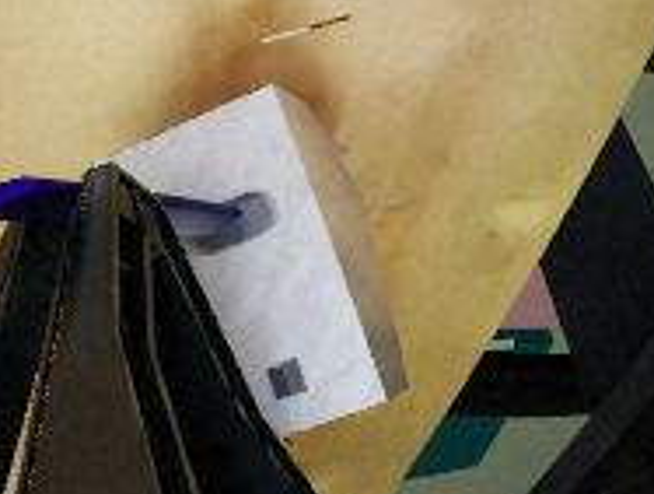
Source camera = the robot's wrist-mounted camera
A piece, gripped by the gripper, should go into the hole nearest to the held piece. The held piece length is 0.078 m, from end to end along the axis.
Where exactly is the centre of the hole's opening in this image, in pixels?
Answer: [231, 222]
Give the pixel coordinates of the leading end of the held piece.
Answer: [223, 221]
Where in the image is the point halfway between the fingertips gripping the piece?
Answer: [80, 211]
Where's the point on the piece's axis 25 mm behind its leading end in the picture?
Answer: [169, 215]
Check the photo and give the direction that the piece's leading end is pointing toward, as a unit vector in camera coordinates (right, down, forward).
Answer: [0.49, 0.05, 0.87]
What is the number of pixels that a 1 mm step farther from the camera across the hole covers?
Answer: 4.9
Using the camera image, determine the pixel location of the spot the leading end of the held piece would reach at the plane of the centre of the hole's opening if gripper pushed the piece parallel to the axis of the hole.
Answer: [228, 222]
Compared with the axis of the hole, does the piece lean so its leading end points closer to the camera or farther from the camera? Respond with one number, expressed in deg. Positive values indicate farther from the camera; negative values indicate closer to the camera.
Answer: -3
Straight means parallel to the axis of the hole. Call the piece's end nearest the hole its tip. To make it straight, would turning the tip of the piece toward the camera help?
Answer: No
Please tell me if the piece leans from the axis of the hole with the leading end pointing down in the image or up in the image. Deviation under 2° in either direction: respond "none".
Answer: none
